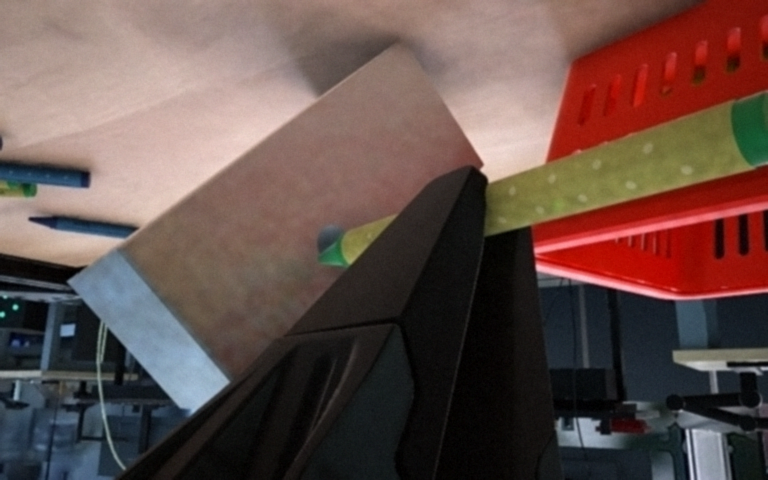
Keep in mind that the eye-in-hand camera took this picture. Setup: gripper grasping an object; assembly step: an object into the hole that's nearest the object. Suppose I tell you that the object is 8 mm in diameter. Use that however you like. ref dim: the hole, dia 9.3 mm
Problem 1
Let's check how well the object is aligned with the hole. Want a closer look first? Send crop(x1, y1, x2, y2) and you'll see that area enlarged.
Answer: crop(250, 160, 400, 310)
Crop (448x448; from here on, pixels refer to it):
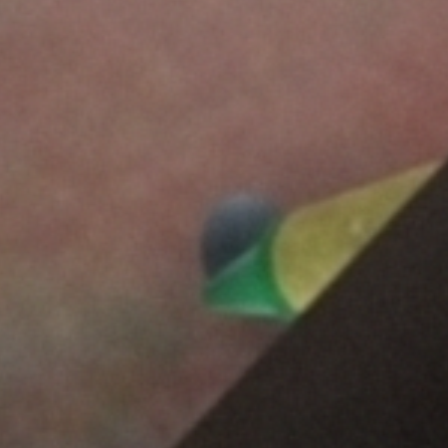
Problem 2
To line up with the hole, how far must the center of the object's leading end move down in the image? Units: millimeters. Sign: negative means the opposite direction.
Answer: -2
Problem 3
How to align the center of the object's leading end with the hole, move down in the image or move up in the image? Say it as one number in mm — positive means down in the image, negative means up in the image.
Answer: -2
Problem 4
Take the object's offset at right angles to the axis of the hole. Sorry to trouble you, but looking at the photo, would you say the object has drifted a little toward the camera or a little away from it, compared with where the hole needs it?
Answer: toward
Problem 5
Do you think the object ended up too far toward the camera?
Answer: Yes
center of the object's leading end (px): (212, 296)
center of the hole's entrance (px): (252, 254)
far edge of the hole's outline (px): (298, 239)
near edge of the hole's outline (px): (203, 269)
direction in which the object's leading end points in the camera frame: [-0.61, 0.18, 0.77]
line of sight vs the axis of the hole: 34°
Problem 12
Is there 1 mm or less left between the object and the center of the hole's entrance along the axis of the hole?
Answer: no
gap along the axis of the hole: 4 mm
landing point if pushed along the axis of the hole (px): (187, 304)
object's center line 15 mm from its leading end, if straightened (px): (327, 260)
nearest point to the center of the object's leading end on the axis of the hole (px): (277, 245)
